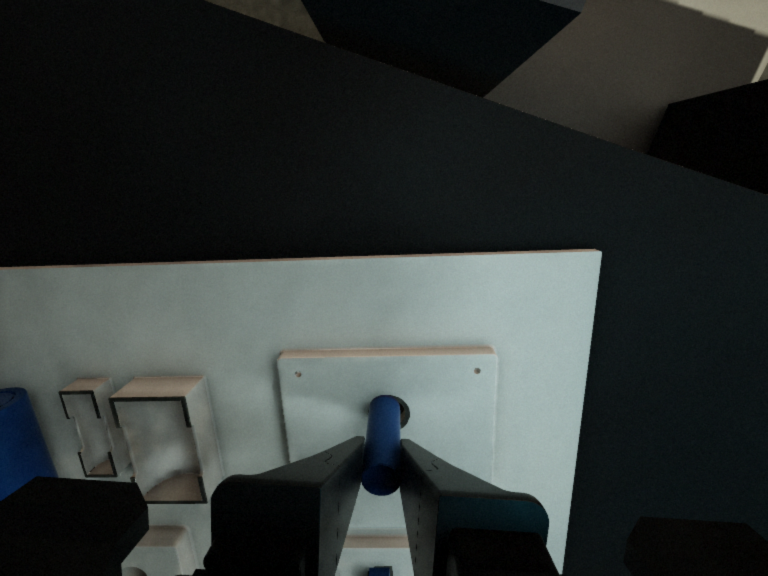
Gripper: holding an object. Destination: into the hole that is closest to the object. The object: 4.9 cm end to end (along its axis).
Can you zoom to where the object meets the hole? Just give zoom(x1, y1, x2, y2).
zoom(270, 340, 440, 510)
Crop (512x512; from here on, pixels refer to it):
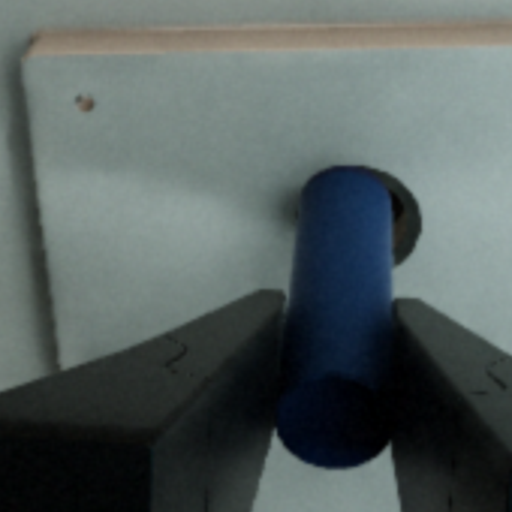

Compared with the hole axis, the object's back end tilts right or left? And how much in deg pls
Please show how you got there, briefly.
Leading end at [345, 204]
30 mm back along its center line: [338, 323]
If it were straight, that would be at [338, 323]
The difference has a component of 0.3 px right
At about 6.78 px/mm, that's 0.3 / 6.78 = 0.0 mm
Its back end leans asin(0.0 / 30) = 0° that way
Answer: 0°

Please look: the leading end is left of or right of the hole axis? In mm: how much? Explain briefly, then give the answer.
Leading end at [345, 204], hole at [358, 221]
Gap along the axis ≈ 0.2 mm
Pushed straight in, it lands at [345, 203]
Its miss has a component of 13.6 px left
Scale that way ≈ 5.79 px/mm
Offset = 13.6 / 5.79 = 2.3 mm
Answer: left, 2.3 mm

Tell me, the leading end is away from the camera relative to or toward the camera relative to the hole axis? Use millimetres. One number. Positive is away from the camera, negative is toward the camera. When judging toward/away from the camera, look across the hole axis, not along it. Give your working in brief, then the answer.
Leading end at [345, 204], hole at [358, 221]
Gap along the axis ≈ 0.2 mm
Pushed straight in, it lands at [345, 203]
Its miss has a component of 17.7 px toward the camera
Scale that way ≈ 5.02 px/mm
Offset = 17.7 / 5.02 = 3.5 mm
Answer: -3.5

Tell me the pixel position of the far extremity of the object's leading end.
[343, 244]

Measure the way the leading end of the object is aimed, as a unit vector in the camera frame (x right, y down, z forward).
[0.03, -0.29, 0.96]

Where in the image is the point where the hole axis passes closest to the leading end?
[357, 222]
